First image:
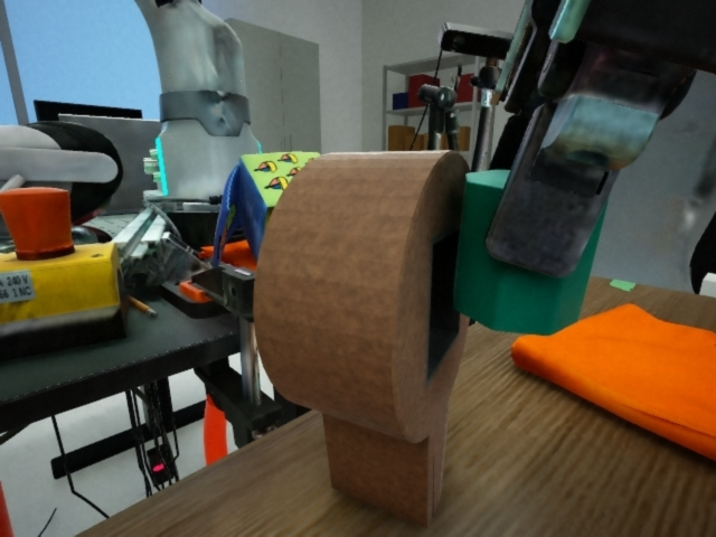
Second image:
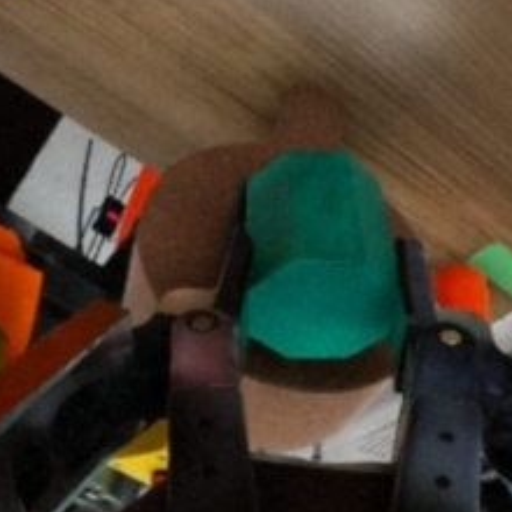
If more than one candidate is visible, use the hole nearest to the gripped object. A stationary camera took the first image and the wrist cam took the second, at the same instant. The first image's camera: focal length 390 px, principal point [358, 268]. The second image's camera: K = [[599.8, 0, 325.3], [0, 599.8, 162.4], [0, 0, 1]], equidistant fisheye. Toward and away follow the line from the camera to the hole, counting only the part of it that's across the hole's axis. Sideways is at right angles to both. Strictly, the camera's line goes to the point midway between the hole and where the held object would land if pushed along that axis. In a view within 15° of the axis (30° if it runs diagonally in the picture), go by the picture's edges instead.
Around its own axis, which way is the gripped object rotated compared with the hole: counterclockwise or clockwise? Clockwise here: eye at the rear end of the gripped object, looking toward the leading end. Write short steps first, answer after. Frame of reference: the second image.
Across its leading end, its midline runs from [279, 298] to [344, 299]
Matched to the hole, that would run from [280, 295] to [344, 302]
So it's rolled about 7° counterclockwise
=> counterclockwise
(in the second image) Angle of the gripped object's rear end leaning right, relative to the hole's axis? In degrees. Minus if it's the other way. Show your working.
Leading end at [312, 299]
30 mm back along its center line: [322, 222]
If it were straight, that would be at [353, 231]
The difference has a component of 31.4 px left
At about 4.01 px/mm, that's 31.4 / 4.01 = 7.8 mm
Its rear end leans asin(7.8 / 30) = 15° that way, so its leading end points right
=> -15
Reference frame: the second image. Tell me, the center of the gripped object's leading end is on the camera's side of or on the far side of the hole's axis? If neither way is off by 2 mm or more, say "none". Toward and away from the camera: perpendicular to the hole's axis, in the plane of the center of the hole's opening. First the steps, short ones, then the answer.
The second image: leading end at [312, 299], hole at [296, 249]
The first image: leading end at [459, 241], hole at [447, 296]
Let g be the gap along the axis, d the offset away from the second image's camera, and s the offset to the right in the second image
s ≈ 11.4 mm
In the second image it looks -10.6 mm out along the axis: 0.7 g + 0.72 d - 0.03 s = -10.6
In the first image it looks -17.9 mm across the axis (down is positive): 1.0 d + 0.03 s = -17.9
Solving: g = 4.1 mm, d = -18.2 mm
=> camera's side
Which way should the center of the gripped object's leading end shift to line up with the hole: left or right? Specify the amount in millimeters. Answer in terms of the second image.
left, 11.4 mm
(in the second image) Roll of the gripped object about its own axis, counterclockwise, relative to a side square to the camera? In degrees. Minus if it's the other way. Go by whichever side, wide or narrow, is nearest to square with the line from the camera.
9
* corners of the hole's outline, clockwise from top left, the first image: [433, 244], [465, 225], [458, 333], [427, 381]
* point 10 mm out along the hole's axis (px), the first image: [477, 300]
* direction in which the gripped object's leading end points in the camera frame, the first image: [-0.98, -0.08, 0.20]
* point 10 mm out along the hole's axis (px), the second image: [307, 228]
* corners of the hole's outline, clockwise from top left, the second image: [244, 182], [358, 218], [356, 323], [220, 286]
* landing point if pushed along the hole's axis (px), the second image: [307, 307]
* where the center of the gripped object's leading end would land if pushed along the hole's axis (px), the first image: [446, 240]
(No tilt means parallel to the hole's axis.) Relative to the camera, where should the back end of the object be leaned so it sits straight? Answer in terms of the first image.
Toward the camera
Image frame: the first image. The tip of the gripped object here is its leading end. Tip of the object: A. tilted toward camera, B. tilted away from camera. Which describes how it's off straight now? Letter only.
A
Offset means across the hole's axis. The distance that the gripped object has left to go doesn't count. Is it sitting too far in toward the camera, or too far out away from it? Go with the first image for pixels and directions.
Too far in toward the camera
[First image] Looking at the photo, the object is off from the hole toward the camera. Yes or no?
Yes
